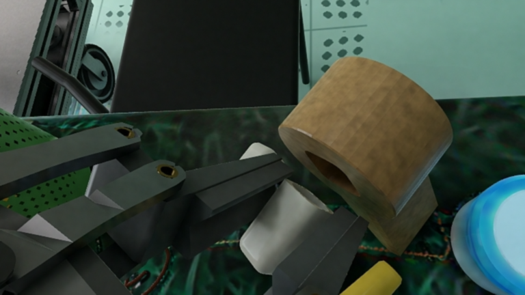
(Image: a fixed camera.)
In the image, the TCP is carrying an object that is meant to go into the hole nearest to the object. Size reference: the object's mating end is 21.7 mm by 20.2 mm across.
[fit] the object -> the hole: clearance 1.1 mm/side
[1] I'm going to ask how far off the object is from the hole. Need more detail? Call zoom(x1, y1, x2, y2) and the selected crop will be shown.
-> zoom(240, 80, 430, 270)
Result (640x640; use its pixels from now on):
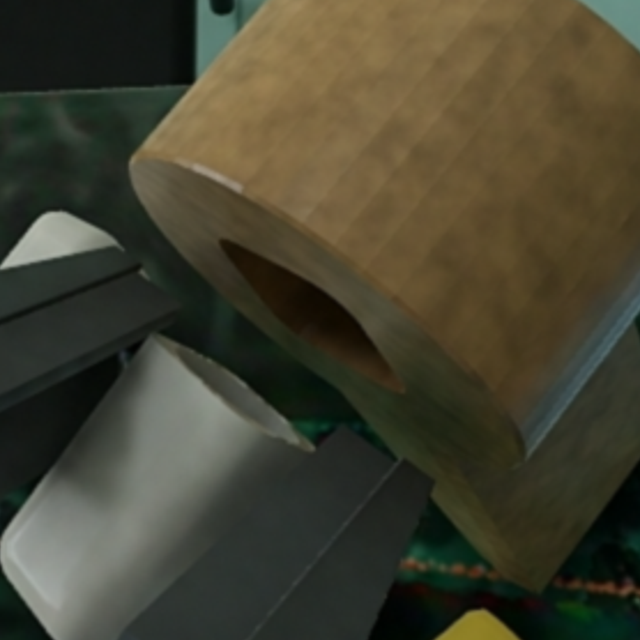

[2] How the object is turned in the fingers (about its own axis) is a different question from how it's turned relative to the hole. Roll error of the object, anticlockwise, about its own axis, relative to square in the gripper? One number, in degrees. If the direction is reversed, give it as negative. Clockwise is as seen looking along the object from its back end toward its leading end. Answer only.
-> 22

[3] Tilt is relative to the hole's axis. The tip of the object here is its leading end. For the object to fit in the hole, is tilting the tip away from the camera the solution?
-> Yes

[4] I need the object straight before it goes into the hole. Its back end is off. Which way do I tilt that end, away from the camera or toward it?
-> Toward the camera.

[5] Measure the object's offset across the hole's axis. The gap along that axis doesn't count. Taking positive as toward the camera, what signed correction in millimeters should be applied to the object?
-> +4.8 mm

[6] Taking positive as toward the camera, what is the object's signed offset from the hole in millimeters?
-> -4.8 mm

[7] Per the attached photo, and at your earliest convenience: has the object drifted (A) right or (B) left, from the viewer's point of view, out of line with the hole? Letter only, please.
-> B

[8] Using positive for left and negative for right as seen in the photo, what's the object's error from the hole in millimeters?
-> +1.1 mm

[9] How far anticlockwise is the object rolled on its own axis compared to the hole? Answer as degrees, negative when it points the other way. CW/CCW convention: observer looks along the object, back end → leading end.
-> -7

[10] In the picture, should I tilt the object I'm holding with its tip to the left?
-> No

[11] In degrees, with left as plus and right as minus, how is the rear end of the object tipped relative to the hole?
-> -3°
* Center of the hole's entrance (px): (310, 315)
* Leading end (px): (236, 391)
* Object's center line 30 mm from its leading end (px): (93, 586)
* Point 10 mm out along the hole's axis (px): (257, 380)
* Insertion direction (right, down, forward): [0.65, -0.75, 0.15]
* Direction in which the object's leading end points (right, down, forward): [0.58, -0.81, -0.10]

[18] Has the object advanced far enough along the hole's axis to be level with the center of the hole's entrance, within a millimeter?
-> No
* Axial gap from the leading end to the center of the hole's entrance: 11.9 mm
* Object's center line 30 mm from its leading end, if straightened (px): (76, 589)
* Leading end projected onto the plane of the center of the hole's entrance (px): (297, 316)
